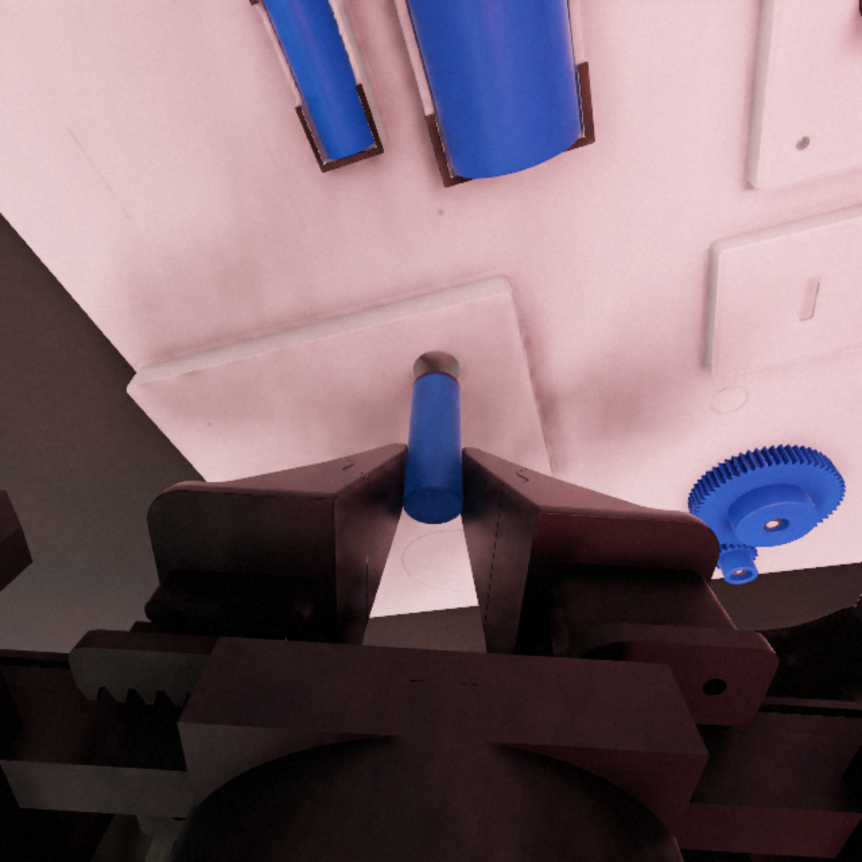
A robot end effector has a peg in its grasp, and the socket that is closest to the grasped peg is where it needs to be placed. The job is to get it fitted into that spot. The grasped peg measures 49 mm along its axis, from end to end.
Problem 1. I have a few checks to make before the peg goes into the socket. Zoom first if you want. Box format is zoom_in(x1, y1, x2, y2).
zoom_in(300, 300, 560, 560)
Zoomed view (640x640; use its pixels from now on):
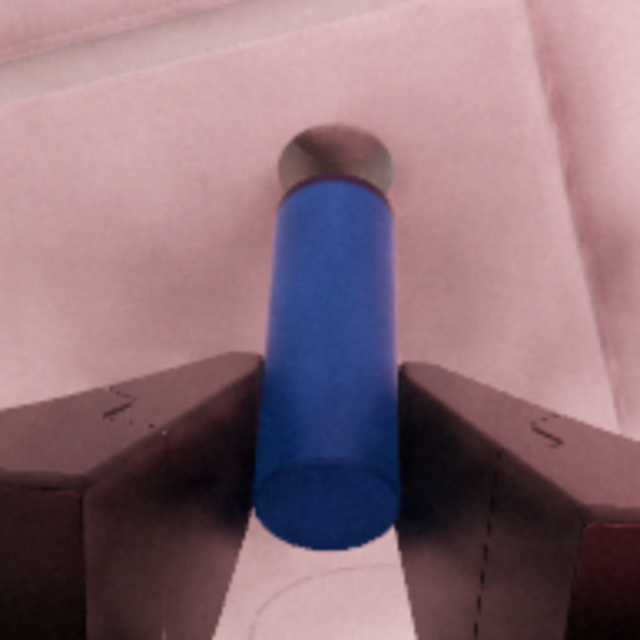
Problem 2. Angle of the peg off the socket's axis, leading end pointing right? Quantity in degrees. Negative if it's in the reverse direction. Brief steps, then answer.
Leading end at (334, 218)
30 mm back along its center line: (330, 379)
If it were straight, that would be at (325, 381)
The difference has a component of 4.9 px right
At about 8.49 px/mm, that's 4.9 / 8.49 = 0.6 mm
Its tail end leans asin(0.6 / 30) = 1° that way, so its leading end points left
So: -1
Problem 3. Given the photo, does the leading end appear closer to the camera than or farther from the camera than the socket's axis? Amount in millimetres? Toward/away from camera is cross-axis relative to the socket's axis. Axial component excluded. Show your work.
Leading end at (334, 218), socket at (335, 172)
Gap along the axis ≈ 16.4 mm
Pushed straight in, it lands at (338, 145)
Its miss has a component of 26.9 px closer to the camera
Scale that way ≈ 5.57 px/mm
Offset = 26.9 / 5.57 = 4.8 mm
So: Closer, 4.8 mm
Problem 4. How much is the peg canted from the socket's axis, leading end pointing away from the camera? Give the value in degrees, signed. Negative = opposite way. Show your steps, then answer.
If it were straight, the peg would be seen about 40° from end-on
It's seen about 39° from end-on
Its tail end leans 40 - 39 = 1° closer to the camera, so its leading end points farther from the camera
So: 1
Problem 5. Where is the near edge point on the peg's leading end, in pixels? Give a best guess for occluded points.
(337, 170)
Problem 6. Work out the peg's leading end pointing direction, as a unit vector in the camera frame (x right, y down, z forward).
[0.02, -0.69, 0.73]
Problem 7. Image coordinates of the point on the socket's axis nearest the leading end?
(331, 246)
